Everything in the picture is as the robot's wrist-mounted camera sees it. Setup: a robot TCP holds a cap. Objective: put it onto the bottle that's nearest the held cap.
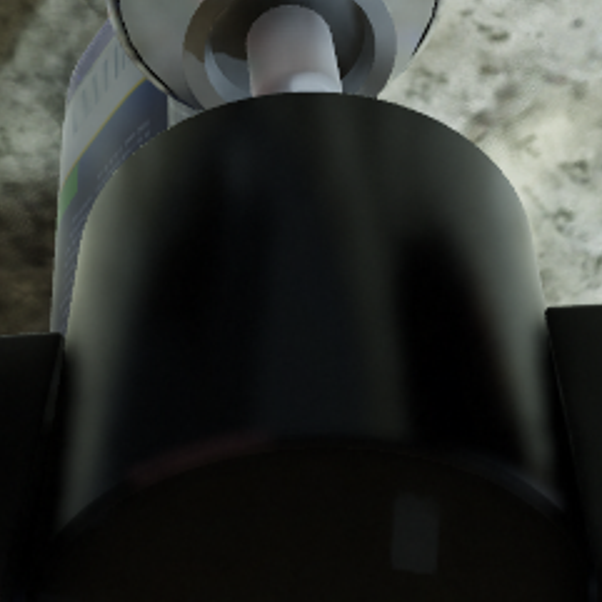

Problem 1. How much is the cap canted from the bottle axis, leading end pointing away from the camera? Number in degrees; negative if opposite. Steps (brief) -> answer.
If it were straight, the cap would be seen about 42° from end-on
It's seen about 43° from end-on
Its tail end leans 43 - 42 = 1° away from the camera, so its leading end points toward the camera
=> -1
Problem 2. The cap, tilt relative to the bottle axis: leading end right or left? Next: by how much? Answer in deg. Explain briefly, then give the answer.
Leading end at [307, 271]
30 mm back along its center line: [311, 485]
If it were straight, that would be at [337, 478]
The difference has a component of 26.4 px left
At about 10.27 px/mm, that's 26.4 / 10.27 = 2.6 mm
Its tail end leans asin(2.6 / 30) = 5° that way, so its leading end points right
=> right, 5°
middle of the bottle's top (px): [299, 111]
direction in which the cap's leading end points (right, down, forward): [-0.04, -0.56, 0.83]
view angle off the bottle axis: 36°
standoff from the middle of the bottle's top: 31.5 mm
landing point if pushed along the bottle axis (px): [284, 109]
